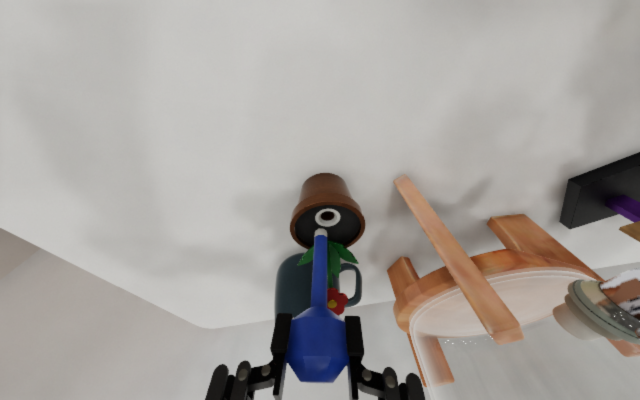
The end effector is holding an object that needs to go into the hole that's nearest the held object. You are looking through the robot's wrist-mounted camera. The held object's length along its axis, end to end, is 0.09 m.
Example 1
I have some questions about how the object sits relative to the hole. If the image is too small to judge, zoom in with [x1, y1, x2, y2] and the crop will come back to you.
[270, 190, 370, 290]
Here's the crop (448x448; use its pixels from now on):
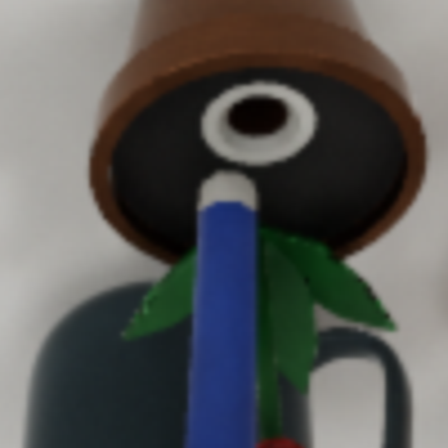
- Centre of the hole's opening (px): (258, 125)
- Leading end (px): (228, 185)
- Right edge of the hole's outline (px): (297, 122)
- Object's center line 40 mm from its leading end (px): (222, 404)
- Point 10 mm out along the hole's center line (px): (262, 163)
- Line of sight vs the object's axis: 53.5°
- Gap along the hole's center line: 15 mm
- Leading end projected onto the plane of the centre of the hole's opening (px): (225, 128)
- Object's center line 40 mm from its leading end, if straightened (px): (239, 393)
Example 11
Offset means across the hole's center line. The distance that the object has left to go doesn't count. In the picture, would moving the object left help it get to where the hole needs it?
No
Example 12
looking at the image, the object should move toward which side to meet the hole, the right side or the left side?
the right side
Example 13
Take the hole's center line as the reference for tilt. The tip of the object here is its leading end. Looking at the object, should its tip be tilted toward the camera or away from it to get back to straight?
away
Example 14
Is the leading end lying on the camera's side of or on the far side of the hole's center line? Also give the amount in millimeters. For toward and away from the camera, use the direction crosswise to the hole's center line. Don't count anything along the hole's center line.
0 mm
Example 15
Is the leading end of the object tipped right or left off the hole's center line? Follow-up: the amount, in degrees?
Right, 3.9°
